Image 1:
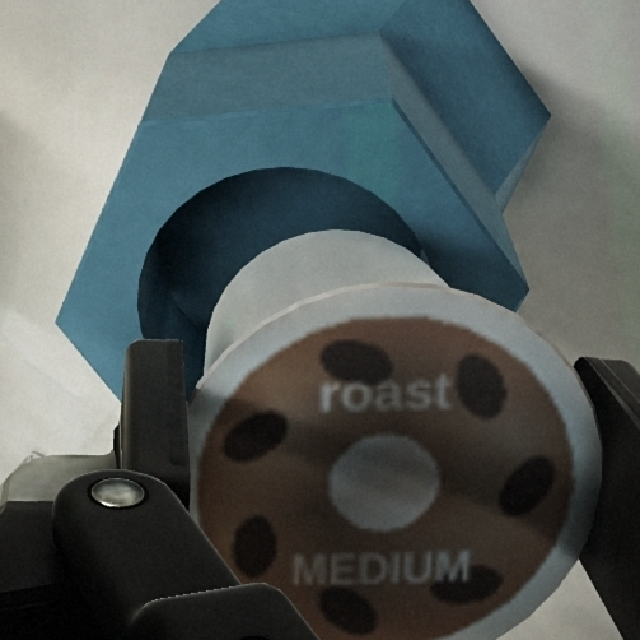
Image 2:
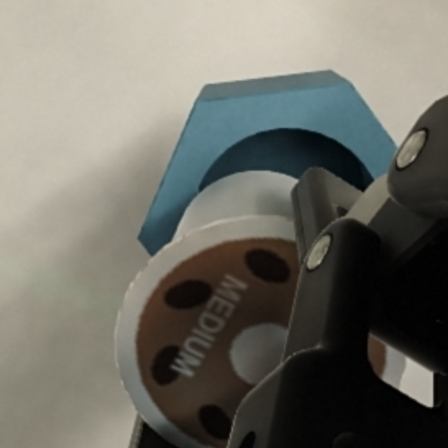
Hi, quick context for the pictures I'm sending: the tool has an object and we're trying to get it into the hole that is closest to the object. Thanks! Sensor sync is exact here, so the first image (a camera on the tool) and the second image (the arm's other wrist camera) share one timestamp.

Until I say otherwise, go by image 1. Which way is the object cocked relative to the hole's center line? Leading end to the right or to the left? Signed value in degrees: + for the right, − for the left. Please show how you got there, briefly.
Leading end at (329, 345)
30 mm back along its center line: (363, 436)
If it were straight, that would be at (332, 449)
The difference has a component of 30.7 px to the right
At about 7.96 px/mm, that's 30.7 / 7.96 = 3.9 mm
Its tail end leans asin(3.9 / 30) = 7° that way, so its leading end points to the left
=> -7
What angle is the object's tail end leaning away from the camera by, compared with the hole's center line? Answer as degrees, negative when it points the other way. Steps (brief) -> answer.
Leading end at (329, 345)
30 mm back along its center line: (363, 436)
If it were straight, that would be at (332, 449)
The difference has a component of 12.9 px nearer to the camera
At about 6.81 px/mm, that's 12.9 / 6.81 = 1.9 mm
Its tail end leans asin(1.9 / 30) = 4° that way, so its leading end points further from the camera
=> -4
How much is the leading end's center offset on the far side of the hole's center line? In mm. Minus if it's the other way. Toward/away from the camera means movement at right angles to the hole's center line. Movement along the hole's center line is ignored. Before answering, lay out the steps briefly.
Image 1: leading end at (329, 345), hole at (283, 308)
Image 2: leading end at (258, 243), hole at (287, 222)
Let g be the gap along the axis, d the offset away from image 1's camera, and s the offset to the right in image 1
s ≈ 6.8 mm
In image 1 it looks 5.2 mm out along the axis: 0.42 g + 0.91 d - 0.04 s = 5.2
In image 2 it looks 3.4 mm out along the axis: 0.27 g - 0.62 d + 0.73 s = 3.4
Solving: g = 3.9 mm, d = 4.2 mm
=> 4.2
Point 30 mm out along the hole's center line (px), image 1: (279, 404)
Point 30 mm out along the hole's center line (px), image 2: (296, 263)
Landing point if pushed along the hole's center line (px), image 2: (257, 238)
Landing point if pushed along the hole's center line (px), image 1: (329, 334)
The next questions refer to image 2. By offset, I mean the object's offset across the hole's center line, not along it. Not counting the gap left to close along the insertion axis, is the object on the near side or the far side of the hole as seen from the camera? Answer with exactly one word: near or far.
far
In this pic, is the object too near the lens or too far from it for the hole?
Too far
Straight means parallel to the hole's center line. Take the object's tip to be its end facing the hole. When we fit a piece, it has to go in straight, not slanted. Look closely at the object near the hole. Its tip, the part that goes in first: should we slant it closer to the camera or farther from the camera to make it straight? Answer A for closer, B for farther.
B
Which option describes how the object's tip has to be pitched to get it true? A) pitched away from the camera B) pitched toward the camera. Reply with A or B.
A
